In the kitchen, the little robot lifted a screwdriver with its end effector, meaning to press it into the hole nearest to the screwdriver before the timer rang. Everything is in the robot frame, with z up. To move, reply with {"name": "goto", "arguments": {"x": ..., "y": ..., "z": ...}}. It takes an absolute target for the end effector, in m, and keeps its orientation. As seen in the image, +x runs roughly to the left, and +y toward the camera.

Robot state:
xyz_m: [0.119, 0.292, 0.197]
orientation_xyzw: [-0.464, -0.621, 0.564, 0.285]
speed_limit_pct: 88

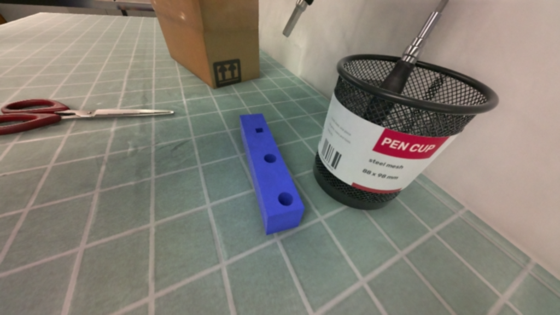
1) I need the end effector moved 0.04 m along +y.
{"name": "goto", "arguments": {"x": 0.119, "y": 0.332, "z": 0.197}}
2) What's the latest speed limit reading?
88%
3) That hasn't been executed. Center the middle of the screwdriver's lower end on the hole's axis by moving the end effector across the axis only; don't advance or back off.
{"name": "goto", "arguments": {"x": 0.122, "y": 0.295, "z": 0.197}}
